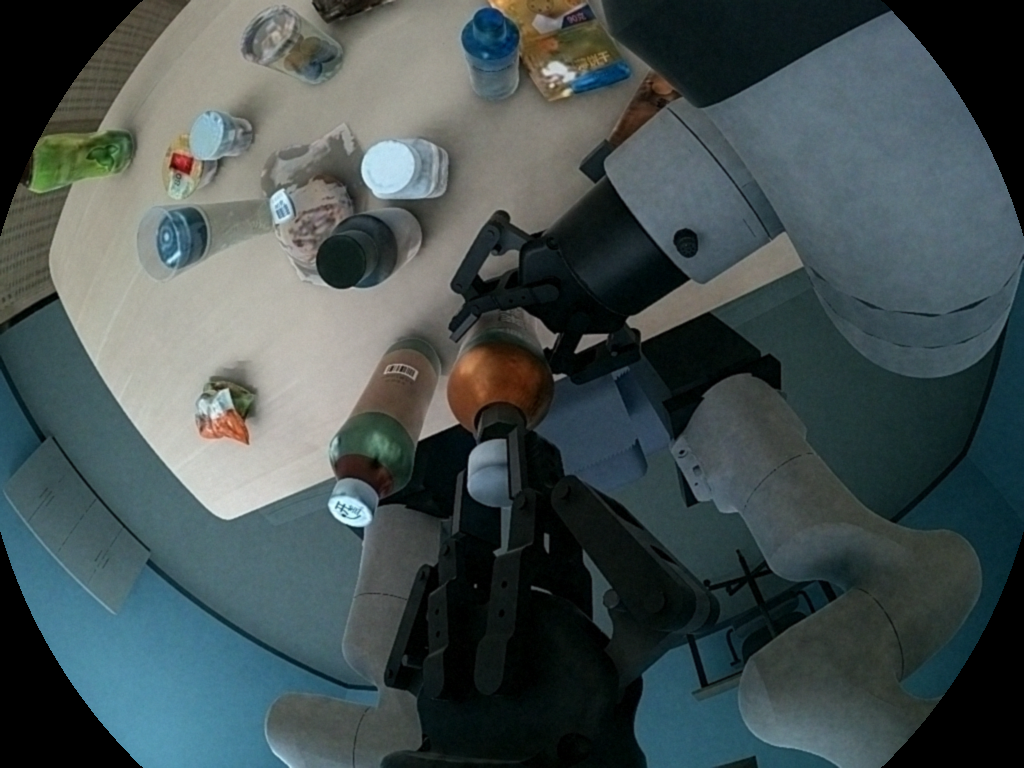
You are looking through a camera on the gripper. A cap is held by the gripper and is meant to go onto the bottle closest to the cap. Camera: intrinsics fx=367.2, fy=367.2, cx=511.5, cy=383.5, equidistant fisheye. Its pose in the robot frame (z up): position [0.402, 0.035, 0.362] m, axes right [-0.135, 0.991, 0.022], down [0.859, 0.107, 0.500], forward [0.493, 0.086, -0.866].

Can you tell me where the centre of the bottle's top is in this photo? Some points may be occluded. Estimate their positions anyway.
(500, 439)
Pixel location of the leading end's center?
(500, 460)
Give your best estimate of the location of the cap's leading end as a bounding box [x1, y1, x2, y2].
[468, 437, 532, 480]
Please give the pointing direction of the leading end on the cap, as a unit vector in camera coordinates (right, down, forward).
[-0.05, -0.59, 0.81]
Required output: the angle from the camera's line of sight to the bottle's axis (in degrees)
39 deg
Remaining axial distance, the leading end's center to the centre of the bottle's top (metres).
0.016 m
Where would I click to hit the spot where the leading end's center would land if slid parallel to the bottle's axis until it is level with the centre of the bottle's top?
(500, 438)
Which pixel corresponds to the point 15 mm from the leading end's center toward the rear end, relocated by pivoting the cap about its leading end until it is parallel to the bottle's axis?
(500, 483)
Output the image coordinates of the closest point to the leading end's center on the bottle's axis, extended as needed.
(500, 460)
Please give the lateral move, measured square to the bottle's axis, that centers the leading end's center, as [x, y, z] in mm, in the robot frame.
[0.1, 0.2, 0.0]
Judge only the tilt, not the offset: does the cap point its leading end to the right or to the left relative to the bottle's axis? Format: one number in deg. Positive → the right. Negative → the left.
-2
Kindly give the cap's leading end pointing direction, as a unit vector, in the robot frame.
[-0.10, -0.04, -0.99]
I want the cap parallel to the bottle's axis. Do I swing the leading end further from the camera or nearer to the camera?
Further
